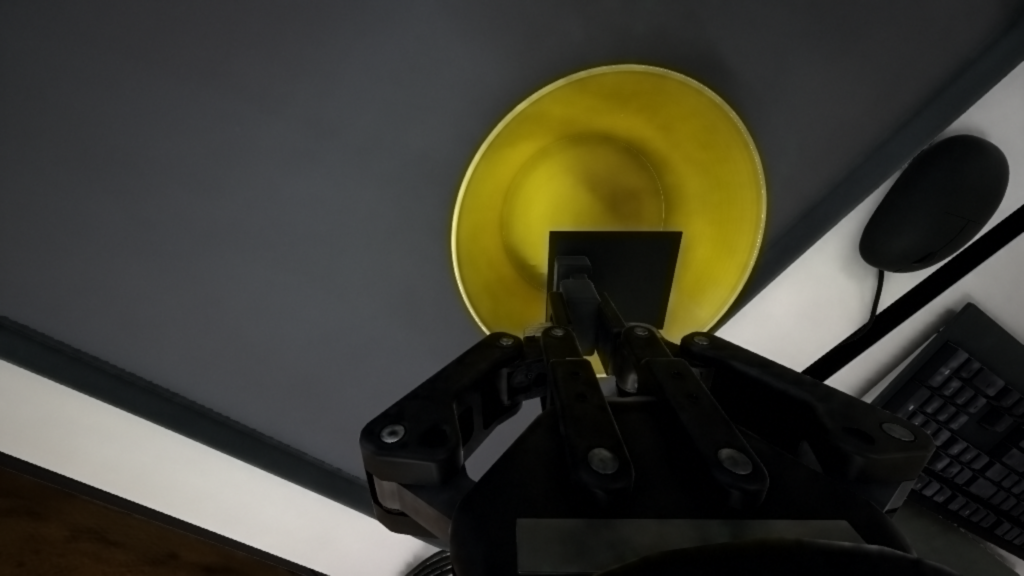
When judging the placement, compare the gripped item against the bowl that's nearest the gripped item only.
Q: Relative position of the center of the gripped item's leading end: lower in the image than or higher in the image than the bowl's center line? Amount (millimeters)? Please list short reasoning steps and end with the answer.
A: Leading end at (609, 282), bowl at (611, 248)
Gap along the axis ≈ 3.9 mm
Pushed straight in, it lands at (606, 279)
Its miss has a component of 31.8 px toward the bottom of the picture
Scale that way ≈ 1.66 px/mm
Offset = 31.8 / 1.66 = 19.2 mm
=> lower, 19.2 mm
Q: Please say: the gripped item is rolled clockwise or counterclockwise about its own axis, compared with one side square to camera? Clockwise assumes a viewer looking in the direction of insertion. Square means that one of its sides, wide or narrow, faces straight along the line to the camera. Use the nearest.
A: clockwise
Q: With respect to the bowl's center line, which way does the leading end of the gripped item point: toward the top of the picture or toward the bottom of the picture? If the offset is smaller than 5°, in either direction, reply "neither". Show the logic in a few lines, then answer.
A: Leading end at (609, 282)
30 mm back along its center line: (623, 306)
If it were straight, that would be at (627, 305)
The difference has a component of 1.6 px toward the bottom of the picture
At about 1.82 px/mm, that's 1.6 / 1.82 = 0.9 mm
Its tail end leans asin(0.9 / 30) = 2° that way, so its leading end points toward the top of the picture
=> neither
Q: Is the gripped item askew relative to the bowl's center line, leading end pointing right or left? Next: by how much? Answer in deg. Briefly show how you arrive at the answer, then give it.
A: Leading end at (609, 282)
30 mm back along its center line: (623, 306)
If it were straight, that would be at (627, 305)
The difference has a component of 4.3 px left
At about 1.97 px/mm, that's 4.3 / 1.97 = 2.2 mm
Its tail end leans asin(2.2 / 30) = 4° that way, so its leading end points right
=> right, 4°
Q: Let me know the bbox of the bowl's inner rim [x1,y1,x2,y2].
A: [456, 71, 762, 373]
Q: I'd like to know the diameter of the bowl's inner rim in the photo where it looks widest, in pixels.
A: 323 px
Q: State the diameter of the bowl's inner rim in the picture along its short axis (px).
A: 284 px
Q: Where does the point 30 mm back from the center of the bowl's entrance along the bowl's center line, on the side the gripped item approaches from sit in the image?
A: (630, 266)
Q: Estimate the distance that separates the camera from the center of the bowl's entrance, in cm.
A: 21.1 cm
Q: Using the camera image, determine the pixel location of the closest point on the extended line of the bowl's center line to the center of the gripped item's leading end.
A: (613, 250)
